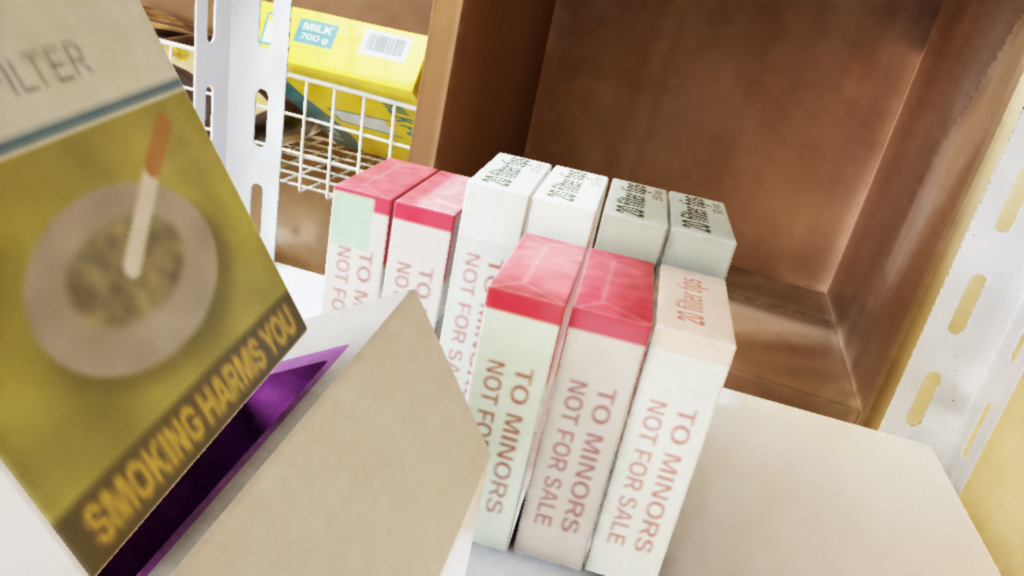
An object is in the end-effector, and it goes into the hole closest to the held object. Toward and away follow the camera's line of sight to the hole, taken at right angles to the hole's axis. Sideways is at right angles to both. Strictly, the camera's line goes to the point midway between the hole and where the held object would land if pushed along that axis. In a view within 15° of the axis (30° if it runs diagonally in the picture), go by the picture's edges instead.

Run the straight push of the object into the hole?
Not yet. Swing the object's back end 4° to the far side, pivoting on its leading end. Shift the object 4.9 mm to the far side. Then slide it straight in.
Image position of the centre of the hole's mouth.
(187, 465)
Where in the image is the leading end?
(166, 439)
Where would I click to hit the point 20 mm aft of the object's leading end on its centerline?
(93, 325)
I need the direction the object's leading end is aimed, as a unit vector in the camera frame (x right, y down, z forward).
[0.33, 0.86, 0.38]
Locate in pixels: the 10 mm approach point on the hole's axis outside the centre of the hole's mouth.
(154, 413)
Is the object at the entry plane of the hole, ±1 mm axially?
No
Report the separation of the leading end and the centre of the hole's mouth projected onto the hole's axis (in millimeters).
7.0
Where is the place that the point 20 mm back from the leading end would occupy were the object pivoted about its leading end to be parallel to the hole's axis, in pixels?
(93, 322)
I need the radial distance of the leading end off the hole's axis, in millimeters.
4.9
